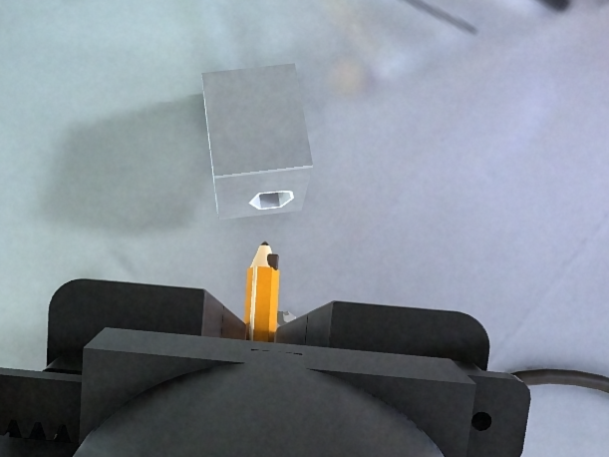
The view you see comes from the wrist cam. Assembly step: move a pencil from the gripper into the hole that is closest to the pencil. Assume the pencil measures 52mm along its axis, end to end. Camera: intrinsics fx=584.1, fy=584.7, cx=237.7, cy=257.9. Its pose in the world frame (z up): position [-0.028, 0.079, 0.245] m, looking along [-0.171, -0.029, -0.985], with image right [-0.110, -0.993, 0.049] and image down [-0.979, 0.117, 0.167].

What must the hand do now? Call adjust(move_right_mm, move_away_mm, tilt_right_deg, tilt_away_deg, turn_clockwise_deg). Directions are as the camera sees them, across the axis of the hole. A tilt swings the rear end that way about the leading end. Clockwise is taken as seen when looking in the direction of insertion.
adjust(3.9, 5.0, 11, -4, 0)

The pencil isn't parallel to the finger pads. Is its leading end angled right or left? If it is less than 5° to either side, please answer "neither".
neither

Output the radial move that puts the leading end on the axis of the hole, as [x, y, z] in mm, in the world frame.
[-2.1, -4.4, -4.1]

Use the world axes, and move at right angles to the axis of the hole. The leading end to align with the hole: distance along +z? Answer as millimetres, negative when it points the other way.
-4

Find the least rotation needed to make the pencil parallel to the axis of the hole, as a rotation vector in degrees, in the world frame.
[5, 5, 9]
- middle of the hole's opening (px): [271, 199]
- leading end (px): [265, 238]
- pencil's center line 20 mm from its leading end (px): [261, 300]
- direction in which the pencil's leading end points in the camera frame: [0.07, -0.97, 0.22]
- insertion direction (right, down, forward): [-0.12, -0.94, 0.31]
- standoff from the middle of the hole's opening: 15 mm
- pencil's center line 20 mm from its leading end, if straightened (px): [274, 299]
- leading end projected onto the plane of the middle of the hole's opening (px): [259, 195]
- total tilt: 11.9°
